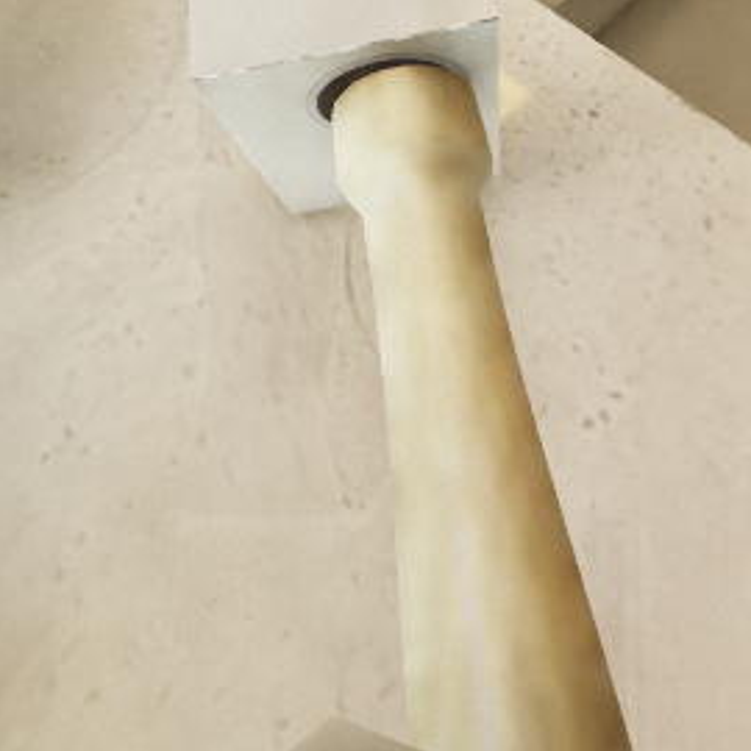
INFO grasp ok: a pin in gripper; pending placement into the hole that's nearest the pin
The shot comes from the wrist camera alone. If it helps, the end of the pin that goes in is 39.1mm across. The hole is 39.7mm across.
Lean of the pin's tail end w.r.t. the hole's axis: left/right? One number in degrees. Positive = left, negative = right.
1
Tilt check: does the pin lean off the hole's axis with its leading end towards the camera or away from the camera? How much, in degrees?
Away, 5 deg
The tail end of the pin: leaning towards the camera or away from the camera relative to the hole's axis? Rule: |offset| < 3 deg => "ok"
Towards
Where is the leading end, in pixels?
[403, 103]
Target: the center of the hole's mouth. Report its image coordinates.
[387, 97]
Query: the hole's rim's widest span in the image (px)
144 px
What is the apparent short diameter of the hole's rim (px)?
68 px
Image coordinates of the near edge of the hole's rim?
[380, 61]
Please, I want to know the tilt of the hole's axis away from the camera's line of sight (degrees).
62 deg
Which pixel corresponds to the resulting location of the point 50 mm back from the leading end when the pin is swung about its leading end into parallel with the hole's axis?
[441, 297]
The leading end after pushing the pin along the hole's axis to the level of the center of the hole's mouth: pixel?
[400, 91]
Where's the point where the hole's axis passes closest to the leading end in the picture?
[390, 109]
